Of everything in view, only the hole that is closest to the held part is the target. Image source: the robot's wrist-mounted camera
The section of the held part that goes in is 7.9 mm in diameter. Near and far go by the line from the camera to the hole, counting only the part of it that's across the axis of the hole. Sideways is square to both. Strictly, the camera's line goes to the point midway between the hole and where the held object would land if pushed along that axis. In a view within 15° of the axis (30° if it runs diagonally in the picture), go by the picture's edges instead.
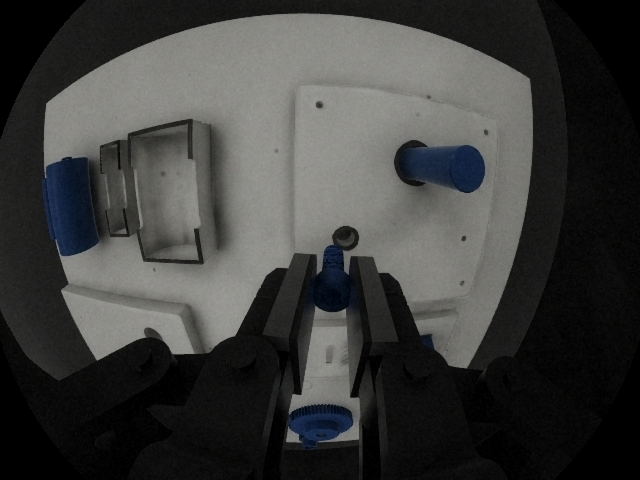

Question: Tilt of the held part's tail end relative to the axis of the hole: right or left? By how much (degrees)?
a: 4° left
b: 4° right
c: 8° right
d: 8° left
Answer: d
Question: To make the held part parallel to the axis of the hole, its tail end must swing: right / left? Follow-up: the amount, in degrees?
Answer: right, 8°
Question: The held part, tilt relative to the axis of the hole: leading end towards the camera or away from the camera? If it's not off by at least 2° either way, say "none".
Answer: towards
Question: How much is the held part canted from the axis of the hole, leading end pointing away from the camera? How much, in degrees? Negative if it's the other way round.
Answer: -4
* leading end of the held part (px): (333,253)
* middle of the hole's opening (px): (346,238)
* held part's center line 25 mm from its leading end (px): (332,292)
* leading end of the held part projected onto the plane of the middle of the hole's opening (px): (330,239)
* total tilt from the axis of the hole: 9°
